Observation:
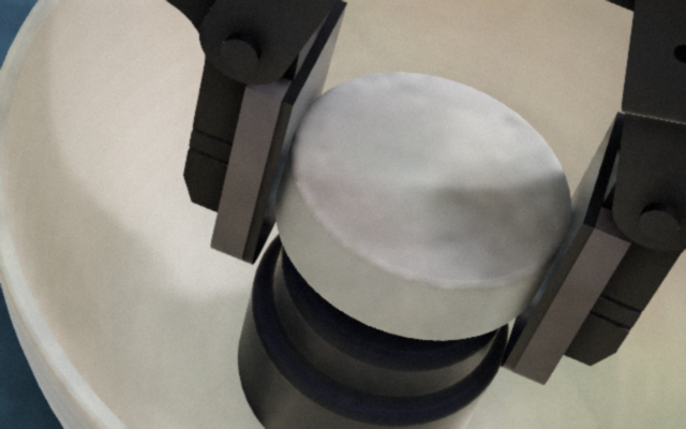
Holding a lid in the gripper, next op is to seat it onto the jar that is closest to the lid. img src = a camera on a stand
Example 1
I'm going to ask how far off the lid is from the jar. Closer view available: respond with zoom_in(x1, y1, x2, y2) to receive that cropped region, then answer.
zoom_in(240, 19, 650, 429)
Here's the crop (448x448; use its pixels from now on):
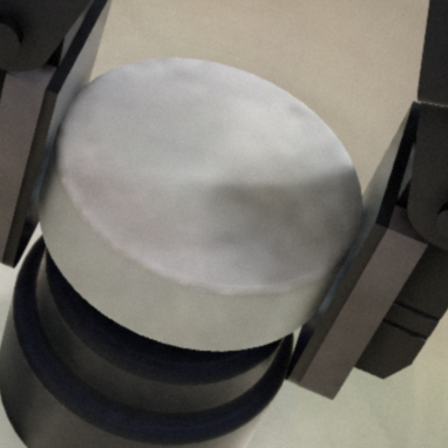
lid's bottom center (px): [187, 230]
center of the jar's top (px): [175, 263]
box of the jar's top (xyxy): [50, 161, 298, 376]
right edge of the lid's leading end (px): [329, 287]
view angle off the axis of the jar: 36 degrees
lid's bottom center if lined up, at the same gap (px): [185, 240]
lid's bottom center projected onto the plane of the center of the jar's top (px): [177, 254]
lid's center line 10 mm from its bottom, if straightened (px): [204, 185]
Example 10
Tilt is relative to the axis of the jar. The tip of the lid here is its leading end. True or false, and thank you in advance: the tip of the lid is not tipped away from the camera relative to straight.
True
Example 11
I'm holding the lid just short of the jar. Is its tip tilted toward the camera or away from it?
Toward the camera.
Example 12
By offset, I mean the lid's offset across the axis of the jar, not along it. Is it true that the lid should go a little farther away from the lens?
No
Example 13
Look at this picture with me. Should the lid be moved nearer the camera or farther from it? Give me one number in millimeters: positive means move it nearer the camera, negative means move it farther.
+1.6 mm
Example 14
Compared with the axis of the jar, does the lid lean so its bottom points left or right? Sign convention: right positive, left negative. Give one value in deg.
0
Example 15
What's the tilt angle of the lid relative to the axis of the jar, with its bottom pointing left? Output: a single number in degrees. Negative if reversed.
0
